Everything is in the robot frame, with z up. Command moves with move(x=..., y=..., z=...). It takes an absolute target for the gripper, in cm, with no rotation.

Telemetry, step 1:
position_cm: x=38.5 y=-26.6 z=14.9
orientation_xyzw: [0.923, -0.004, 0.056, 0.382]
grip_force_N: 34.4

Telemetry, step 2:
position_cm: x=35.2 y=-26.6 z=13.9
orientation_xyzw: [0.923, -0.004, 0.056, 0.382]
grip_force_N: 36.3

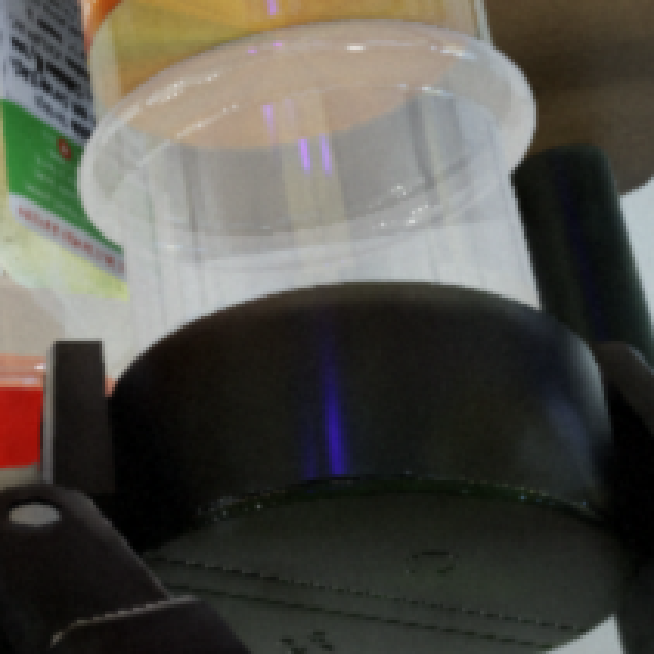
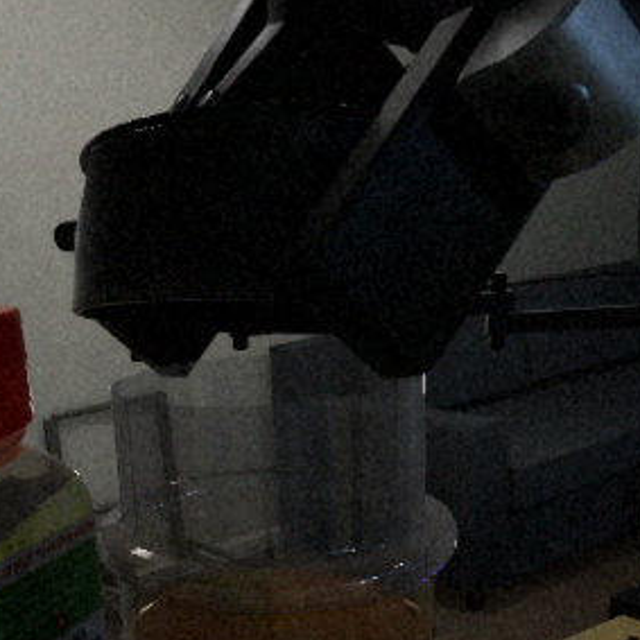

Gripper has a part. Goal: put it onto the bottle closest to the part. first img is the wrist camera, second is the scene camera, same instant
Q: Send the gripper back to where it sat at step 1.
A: move(x=38.5, y=-26.6, z=14.9)

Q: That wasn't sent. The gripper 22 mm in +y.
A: move(x=35.2, y=-24.4, z=13.9)
